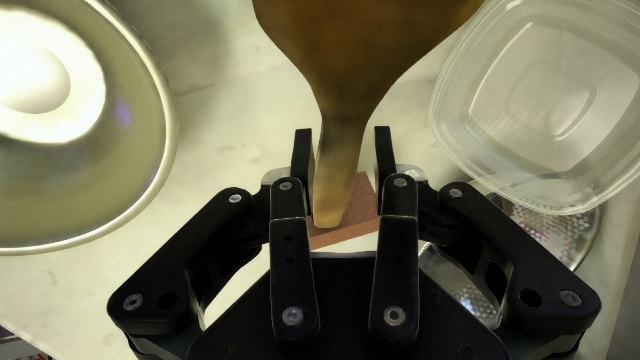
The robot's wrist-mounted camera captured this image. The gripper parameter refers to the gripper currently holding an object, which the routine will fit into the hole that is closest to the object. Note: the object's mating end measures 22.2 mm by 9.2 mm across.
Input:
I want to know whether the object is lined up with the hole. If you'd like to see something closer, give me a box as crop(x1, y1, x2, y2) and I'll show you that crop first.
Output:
crop(270, 150, 380, 260)
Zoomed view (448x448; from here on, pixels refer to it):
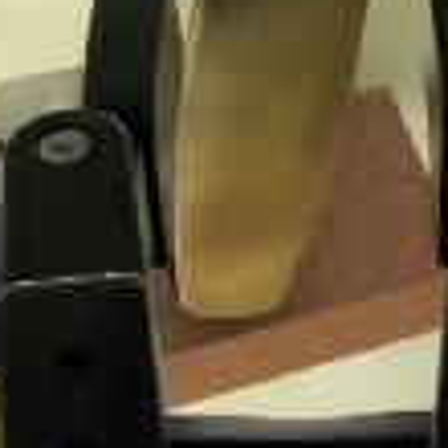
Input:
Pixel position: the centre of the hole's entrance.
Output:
(234,268)
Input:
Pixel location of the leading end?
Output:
(229,295)
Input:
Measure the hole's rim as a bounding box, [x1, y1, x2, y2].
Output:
[166, 228, 300, 308]
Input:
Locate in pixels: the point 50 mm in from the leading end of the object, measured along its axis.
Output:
(242,226)
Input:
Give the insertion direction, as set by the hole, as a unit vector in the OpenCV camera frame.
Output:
[-0.04, 0.48, 0.87]
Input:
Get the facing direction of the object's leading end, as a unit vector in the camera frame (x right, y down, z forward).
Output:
[-0.03, 0.34, 0.94]
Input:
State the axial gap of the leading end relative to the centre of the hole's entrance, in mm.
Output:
2.1 mm
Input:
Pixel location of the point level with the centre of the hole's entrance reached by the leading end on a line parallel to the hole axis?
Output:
(228,299)
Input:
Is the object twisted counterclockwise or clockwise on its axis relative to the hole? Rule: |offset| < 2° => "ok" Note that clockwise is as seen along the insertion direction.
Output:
clockwise
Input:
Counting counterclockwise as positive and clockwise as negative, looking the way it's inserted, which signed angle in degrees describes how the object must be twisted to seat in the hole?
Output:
15°
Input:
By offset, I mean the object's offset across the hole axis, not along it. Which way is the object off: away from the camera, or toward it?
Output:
toward
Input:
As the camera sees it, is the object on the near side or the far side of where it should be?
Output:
the near side
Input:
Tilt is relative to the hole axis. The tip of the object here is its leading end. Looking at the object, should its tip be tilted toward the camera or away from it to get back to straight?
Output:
toward
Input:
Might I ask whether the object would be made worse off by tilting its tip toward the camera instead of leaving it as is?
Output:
No
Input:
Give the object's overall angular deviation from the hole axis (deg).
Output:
9°
